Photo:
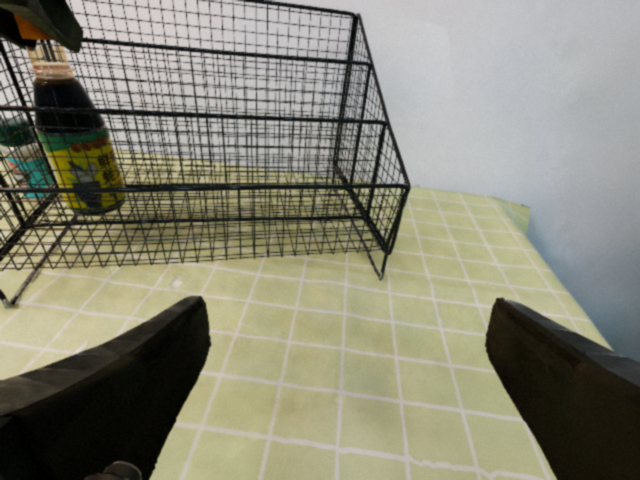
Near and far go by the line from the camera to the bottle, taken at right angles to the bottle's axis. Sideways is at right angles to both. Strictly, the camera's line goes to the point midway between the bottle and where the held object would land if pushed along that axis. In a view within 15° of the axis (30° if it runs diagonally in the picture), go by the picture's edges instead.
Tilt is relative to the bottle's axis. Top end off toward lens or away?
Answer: away

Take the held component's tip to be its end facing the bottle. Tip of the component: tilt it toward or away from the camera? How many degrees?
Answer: Away, 3°

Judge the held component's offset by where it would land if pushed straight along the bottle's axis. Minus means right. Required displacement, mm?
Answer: 3 mm

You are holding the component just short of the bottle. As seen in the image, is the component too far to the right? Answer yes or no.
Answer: Yes
